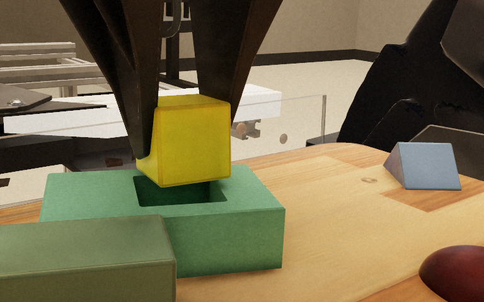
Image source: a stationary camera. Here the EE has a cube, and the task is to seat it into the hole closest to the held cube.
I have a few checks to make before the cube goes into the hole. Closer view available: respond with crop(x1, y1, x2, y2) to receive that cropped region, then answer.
crop(100, 40, 270, 210)
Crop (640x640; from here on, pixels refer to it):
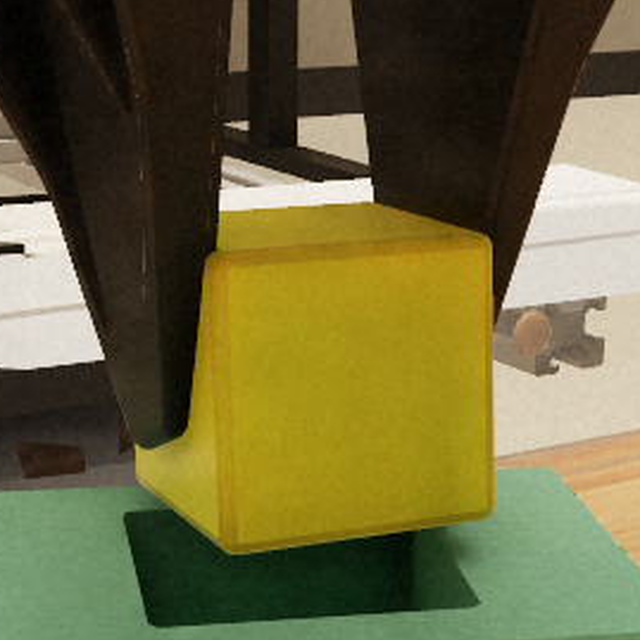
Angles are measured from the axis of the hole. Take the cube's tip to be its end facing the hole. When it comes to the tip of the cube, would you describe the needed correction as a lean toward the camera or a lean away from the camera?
Away
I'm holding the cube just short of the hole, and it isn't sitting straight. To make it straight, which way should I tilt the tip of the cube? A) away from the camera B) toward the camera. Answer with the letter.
A
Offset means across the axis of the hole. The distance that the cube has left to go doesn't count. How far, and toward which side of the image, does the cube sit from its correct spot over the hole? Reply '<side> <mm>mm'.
right 2mm
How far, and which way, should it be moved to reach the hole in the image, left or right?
2 mm left
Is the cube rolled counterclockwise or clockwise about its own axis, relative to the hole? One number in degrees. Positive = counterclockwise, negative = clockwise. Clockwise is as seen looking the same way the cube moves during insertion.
12
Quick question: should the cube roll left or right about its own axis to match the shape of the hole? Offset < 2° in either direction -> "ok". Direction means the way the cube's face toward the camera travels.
Left
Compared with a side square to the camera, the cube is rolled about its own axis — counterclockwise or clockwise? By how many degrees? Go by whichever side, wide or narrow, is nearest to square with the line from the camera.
Counterclockwise, 20°
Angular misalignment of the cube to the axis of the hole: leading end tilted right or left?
Right
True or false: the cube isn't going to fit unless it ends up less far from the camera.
True
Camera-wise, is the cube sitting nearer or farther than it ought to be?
farther
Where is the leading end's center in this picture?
[311, 503]
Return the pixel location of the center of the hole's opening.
[293, 556]
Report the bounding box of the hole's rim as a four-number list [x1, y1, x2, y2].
[121, 497, 484, 628]
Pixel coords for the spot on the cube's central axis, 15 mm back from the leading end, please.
[306, 361]
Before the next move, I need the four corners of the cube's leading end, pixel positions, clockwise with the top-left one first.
[134, 487], [383, 456], [499, 521], [224, 560]
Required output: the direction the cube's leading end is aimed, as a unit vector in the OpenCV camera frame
[0.01, 0.97, 0.23]
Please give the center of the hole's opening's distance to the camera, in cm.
20.6 cm
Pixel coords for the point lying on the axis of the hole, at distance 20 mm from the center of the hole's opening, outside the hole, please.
[294, 361]
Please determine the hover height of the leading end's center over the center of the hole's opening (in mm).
2 mm
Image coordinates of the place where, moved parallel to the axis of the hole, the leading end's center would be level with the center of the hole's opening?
[311, 522]
